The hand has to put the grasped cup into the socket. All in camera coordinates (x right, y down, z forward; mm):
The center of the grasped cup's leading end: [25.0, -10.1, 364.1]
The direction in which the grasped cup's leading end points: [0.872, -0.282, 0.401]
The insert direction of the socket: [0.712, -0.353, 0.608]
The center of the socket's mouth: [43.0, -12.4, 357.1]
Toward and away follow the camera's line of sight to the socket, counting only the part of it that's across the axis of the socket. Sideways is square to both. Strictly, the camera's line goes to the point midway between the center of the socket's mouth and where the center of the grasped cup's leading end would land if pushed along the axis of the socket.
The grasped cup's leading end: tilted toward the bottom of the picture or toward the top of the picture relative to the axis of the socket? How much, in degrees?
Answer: down, 8°

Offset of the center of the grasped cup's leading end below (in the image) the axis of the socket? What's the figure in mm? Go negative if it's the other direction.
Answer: -6

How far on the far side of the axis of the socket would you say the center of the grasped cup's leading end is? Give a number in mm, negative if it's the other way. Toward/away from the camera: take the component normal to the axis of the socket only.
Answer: 16

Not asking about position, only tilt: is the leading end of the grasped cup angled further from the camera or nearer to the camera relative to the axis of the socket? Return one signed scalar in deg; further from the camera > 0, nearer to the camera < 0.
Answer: -13
